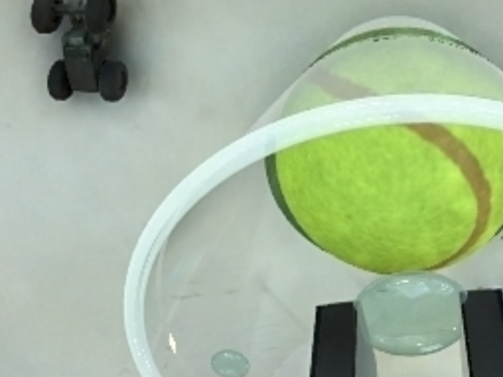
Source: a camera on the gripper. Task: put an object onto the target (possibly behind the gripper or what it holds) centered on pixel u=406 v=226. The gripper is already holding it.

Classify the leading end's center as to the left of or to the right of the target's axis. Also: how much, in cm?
0.0 cm

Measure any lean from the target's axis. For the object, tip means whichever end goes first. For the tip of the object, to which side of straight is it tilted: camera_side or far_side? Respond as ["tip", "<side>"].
["tip", "camera_side"]

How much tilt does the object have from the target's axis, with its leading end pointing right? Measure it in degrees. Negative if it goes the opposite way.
1

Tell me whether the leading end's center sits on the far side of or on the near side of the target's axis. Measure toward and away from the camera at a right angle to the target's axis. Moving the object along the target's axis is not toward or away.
near side

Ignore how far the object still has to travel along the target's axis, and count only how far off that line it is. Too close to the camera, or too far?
Too close.
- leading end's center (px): (411, 301)
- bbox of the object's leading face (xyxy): [354, 264, 469, 332]
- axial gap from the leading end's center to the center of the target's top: 2.6 cm
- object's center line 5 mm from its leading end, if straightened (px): (413, 322)
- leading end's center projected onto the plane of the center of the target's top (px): (405, 212)
